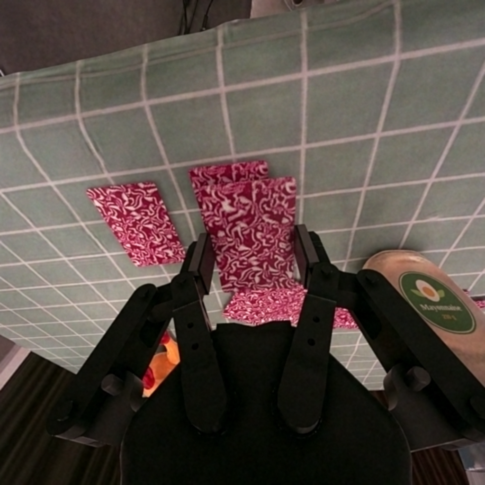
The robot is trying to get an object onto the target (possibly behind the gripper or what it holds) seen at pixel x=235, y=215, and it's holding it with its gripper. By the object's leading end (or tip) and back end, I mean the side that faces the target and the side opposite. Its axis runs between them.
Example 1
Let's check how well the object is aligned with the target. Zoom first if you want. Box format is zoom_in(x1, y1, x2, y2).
zoom_in(110, 90, 340, 320)
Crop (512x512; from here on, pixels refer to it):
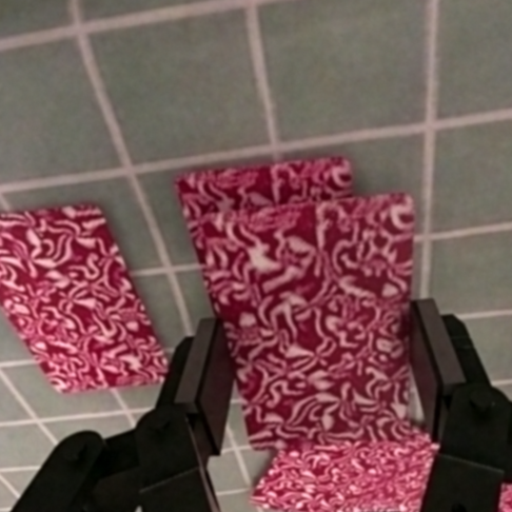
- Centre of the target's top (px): [279, 278]
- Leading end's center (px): [317, 338]
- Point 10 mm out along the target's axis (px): [278, 294]
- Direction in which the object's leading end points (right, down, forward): [0.01, -0.54, 0.84]
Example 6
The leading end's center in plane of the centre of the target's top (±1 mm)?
No
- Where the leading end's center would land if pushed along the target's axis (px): [315, 274]
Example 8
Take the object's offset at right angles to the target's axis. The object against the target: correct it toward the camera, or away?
away
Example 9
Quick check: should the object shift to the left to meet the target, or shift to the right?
It should shift to the left.
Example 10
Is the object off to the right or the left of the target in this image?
The right
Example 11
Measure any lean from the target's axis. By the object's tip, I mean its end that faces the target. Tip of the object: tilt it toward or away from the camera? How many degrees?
Toward, 8°
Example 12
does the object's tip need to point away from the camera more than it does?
no
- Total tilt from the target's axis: 8°
